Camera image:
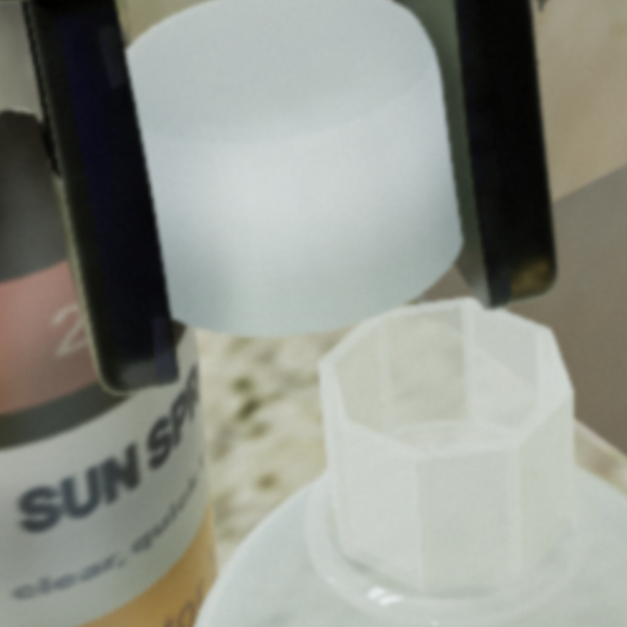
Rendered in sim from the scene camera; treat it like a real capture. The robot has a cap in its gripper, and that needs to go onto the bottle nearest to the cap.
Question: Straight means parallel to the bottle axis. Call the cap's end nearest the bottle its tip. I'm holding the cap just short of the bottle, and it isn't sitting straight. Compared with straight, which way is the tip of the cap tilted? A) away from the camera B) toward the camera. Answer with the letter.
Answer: B
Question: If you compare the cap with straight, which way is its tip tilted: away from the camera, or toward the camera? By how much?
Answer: Toward the camera, 6.2 degrees
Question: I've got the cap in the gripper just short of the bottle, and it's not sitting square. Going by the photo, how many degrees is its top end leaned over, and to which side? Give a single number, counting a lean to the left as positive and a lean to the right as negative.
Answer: 3.0°
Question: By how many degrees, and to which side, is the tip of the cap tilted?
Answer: 3.0° to the right
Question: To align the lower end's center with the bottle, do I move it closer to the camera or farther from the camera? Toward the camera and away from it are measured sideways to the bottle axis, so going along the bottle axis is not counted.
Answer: farther
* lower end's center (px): [297, 246]
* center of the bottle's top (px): [442, 376]
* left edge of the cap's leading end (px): [132, 265]
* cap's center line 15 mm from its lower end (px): [274, 94]
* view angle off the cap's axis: 59.7°
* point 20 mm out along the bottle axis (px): [433, 199]
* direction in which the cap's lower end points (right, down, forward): [0.15, 0.88, 0.46]
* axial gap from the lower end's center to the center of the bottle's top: 19 mm
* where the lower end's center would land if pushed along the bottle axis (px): [313, 412]
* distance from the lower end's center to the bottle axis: 13 mm
